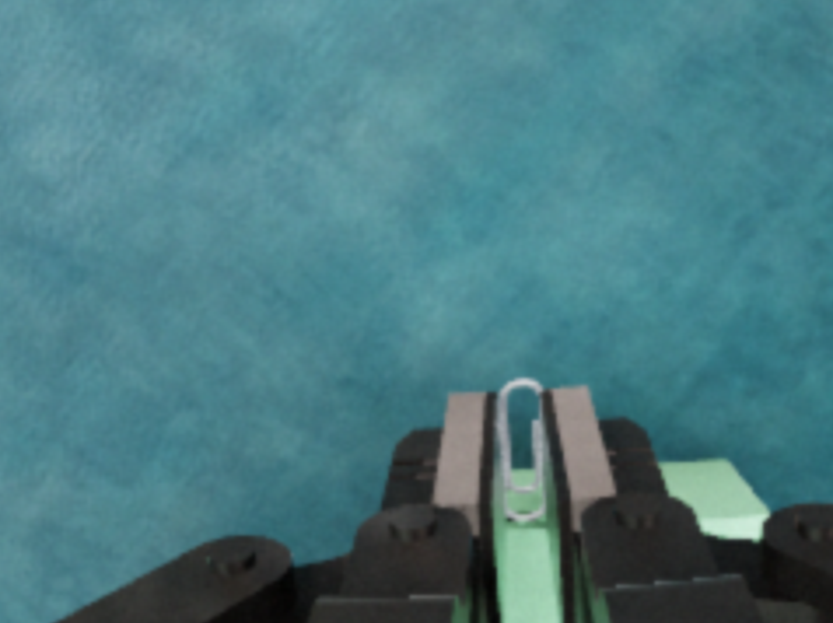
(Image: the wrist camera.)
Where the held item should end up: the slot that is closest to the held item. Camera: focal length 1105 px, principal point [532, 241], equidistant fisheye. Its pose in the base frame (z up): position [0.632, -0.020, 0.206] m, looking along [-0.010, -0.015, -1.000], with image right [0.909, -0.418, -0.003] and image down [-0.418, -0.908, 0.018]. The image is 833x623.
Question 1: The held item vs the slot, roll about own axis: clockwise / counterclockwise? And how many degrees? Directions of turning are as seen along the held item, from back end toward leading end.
Hard to tell from this view: somewhere between 23° clockwise and 11° counterclockwise. I'd look again from closer, or from another side.
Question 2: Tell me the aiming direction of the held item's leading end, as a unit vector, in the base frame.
[-0.32, -0.79, -0.53]
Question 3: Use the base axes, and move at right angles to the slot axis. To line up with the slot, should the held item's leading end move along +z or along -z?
-z
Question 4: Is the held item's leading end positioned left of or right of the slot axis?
left
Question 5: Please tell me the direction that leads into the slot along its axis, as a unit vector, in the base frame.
[-0.38, -0.93, 0.00]
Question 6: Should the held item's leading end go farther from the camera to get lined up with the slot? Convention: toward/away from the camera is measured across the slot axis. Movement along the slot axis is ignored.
yes
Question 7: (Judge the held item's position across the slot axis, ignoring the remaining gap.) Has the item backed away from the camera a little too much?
No
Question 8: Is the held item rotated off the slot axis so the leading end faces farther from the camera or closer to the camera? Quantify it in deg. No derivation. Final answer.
32° farther
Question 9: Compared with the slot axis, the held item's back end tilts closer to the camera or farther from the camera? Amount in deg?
32° closer
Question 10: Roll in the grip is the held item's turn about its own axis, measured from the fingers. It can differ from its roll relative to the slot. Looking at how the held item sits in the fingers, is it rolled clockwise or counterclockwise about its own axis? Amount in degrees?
Unclear from this view: probably between 11° clockwise and 23° counterclockwise. I'd look again from closer, or from another side.
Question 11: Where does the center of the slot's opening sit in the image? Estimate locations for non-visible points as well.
[536, 516]
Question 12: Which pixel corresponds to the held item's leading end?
[526, 519]
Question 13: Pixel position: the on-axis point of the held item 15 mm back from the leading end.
[521, 449]
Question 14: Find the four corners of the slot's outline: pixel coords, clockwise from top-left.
[498, 513], [574, 510], [575, 519], [497, 522]
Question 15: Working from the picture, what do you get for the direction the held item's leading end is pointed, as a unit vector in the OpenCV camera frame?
[0.04, 0.84, 0.54]
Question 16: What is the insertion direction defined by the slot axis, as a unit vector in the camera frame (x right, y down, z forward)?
[0.04, 1.00, 0.02]
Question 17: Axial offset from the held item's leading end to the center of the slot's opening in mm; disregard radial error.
2 mm
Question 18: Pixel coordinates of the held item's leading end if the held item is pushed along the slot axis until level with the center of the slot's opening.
[526, 531]
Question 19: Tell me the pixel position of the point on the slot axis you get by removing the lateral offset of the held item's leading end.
[536, 505]
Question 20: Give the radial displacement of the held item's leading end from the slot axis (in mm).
9
